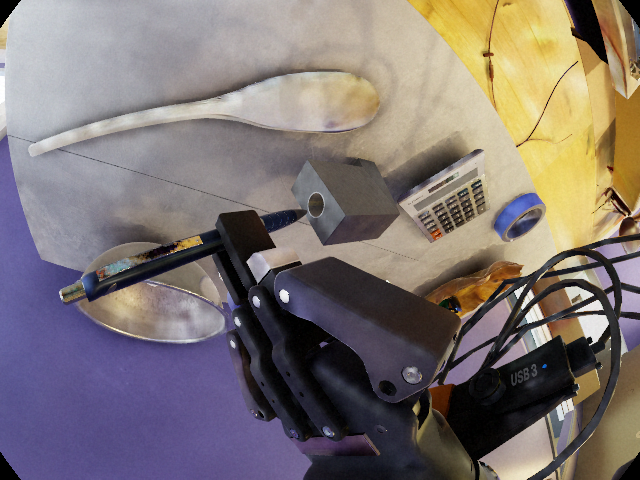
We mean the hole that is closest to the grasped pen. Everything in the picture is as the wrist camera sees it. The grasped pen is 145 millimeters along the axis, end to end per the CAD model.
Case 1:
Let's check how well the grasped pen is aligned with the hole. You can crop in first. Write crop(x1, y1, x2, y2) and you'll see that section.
crop(220, 160, 330, 270)
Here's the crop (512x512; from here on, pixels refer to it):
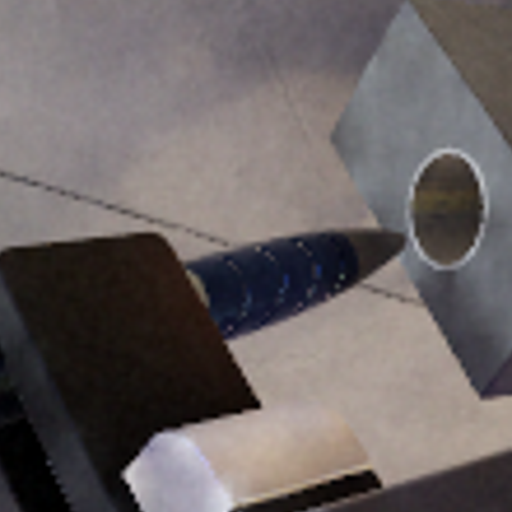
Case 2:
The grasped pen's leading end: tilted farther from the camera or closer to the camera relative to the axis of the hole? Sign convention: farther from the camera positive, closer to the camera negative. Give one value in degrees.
14
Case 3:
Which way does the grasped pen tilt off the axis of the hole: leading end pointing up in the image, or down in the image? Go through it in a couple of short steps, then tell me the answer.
Leading end at [398, 241]
30 mm back along its center line: [249, 288]
If it were straight, that would be at [210, 246]
The difference has a component of 40.9 px down in the image
At about 8.01 px/mm, that's 40.9 / 8.01 = 5.1 mm
Its rear end leans asin(5.1 / 30) = 10° that way, so its leading end points up in the image
Final answer: Up
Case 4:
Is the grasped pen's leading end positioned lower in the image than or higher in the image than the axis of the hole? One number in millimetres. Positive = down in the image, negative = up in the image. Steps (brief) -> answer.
Leading end at [398, 241], hole at [445, 209]
Gap along the axis ≈ 8.1 mm
Pushed straight in, it lands at [443, 240]
Its miss has a component of 30.6 px down in the image
Scale that way ≈ 6.91 px/mm
Offset = 30.6 / 6.91 = 4.4 mm
Final answer: 4.4
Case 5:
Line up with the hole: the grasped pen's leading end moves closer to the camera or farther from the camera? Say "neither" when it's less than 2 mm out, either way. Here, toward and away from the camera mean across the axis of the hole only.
neither
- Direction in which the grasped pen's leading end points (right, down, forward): [0.57, -0.27, 0.78]
